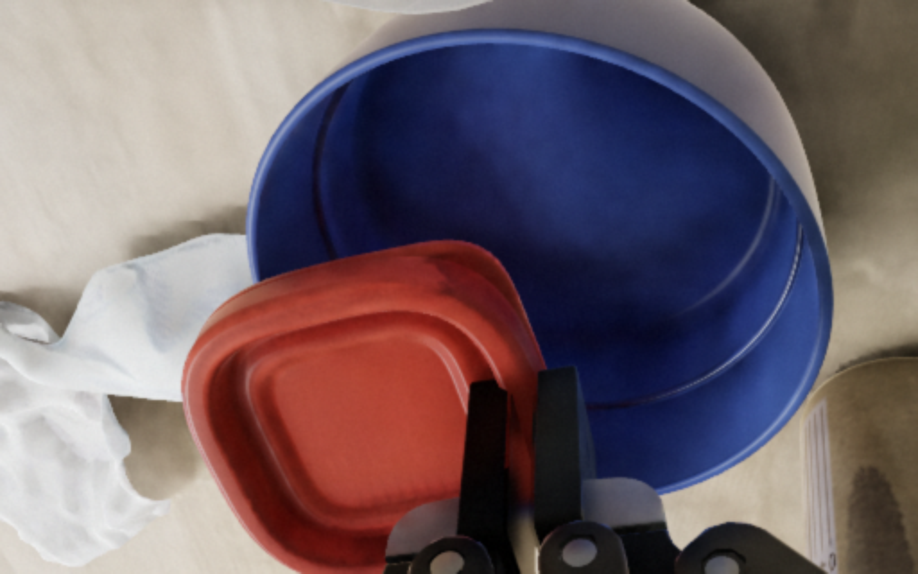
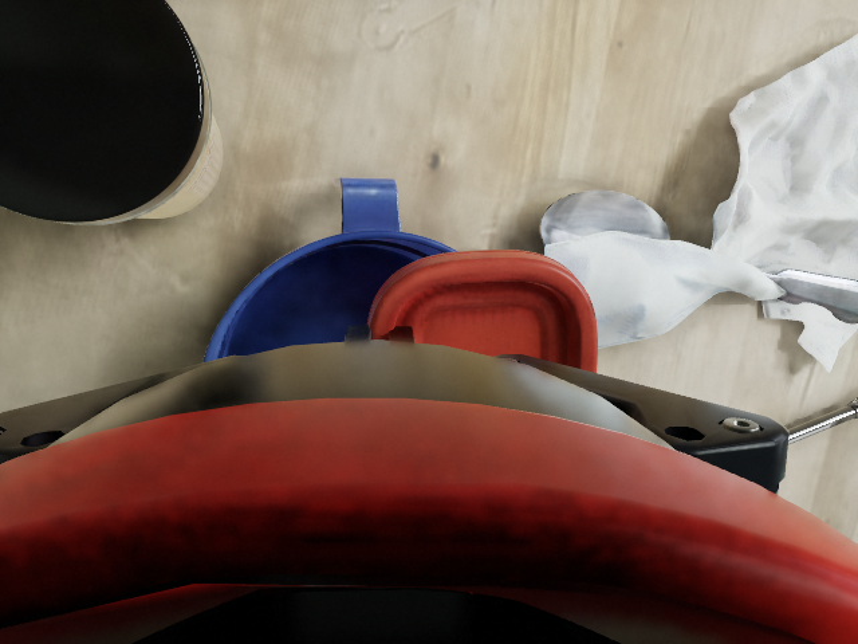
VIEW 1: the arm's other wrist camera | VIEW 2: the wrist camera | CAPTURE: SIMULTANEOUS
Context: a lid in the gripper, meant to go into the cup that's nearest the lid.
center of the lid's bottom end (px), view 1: (385, 409)
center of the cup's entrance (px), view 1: (517, 311)
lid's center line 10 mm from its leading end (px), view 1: (375, 441)
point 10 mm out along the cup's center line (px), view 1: (505, 347)
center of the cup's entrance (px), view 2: (378, 403)
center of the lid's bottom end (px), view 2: (474, 366)
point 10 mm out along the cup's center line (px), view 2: (385, 413)
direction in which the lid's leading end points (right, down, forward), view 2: [-0.07, -0.30, 0.95]
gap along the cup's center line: 12 mm
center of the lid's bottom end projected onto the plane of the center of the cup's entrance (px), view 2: (462, 358)
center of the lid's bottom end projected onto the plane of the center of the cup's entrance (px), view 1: (403, 369)
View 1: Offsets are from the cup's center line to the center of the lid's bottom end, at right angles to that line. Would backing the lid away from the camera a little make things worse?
Yes
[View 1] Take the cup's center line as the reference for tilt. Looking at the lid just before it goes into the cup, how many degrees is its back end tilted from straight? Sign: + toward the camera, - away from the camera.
+13°
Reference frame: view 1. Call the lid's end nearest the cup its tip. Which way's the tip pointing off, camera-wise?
Away from the camera.
